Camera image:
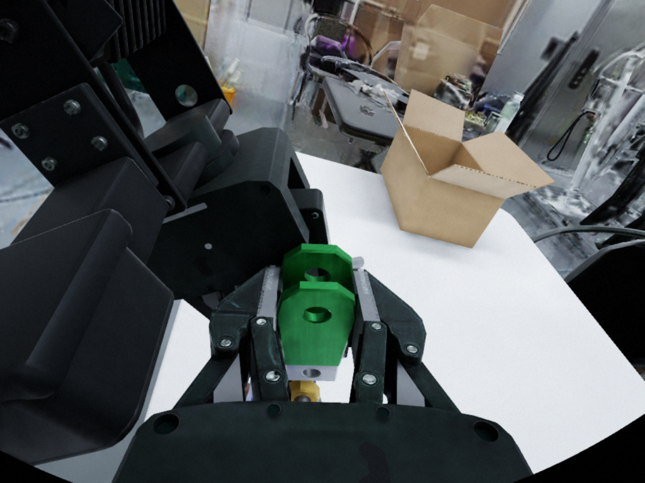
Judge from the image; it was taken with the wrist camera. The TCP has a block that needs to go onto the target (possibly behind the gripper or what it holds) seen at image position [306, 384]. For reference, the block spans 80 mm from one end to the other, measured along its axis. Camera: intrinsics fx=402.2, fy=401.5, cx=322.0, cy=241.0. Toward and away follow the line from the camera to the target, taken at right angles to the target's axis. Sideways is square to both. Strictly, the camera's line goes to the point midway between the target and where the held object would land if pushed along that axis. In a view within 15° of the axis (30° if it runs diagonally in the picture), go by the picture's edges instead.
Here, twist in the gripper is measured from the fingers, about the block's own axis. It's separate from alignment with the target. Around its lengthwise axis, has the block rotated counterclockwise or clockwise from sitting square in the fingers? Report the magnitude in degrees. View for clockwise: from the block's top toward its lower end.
0°

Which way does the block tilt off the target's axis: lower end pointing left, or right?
Right

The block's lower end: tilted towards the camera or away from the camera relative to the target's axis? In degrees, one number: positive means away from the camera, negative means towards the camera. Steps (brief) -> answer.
Lower end at (310, 363)
50 mm back along its center line: (315, 309)
If it were straight, that would be at (342, 297)
The difference has a component of 19.0 px towards the camera
At about 1.49 px/mm, that's 19.0 / 1.49 = 12.8 mm
Its top leans asin(12.8 / 50) = 15° that way, so its lower end points away from the camera
So: 15

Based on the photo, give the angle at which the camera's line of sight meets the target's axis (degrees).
37

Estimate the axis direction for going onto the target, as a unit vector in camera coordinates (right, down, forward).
[-0.31, 0.77, 0.56]

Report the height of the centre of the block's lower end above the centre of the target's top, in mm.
15.7

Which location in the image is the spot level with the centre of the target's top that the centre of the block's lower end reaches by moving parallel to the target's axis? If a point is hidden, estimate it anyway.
(302, 380)
